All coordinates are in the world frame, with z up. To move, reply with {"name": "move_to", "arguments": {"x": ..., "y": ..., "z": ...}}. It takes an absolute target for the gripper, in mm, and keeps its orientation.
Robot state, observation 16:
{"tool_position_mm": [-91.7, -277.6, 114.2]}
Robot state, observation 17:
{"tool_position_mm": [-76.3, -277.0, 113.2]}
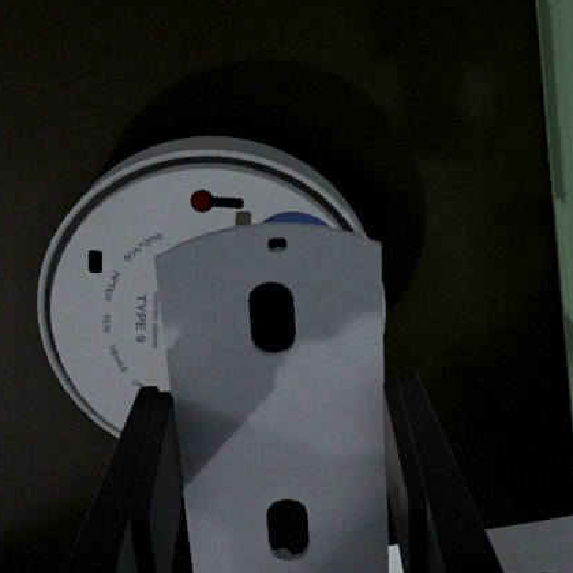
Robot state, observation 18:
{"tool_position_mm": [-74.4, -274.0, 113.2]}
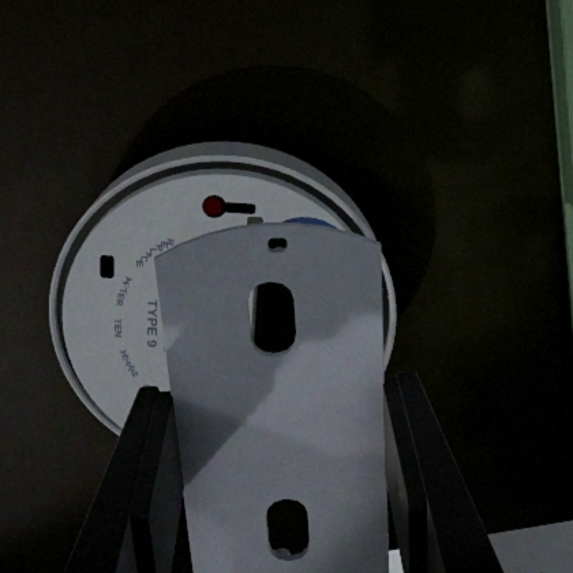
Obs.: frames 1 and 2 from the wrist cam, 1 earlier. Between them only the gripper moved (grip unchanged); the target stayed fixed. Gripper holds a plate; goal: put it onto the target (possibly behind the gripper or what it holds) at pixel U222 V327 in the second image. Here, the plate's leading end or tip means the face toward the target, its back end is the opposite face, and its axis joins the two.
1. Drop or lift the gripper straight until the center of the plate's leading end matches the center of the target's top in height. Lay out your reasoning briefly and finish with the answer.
Now at [-74.4, -274.0, 113.2]
Move by [0.0, 0.0, -75.5]
x: -74.4 + 0.0 = -74.4
y: -274.0 + 0.0 = -274.0
z: 113.2 - 75.5 = 37.7
=> {"name": "move_to", "arguments": {"x": -74.4, "y": -274.0, "z": 37.7}}

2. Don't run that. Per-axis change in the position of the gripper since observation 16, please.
[17.3, 3.6, -1.0]
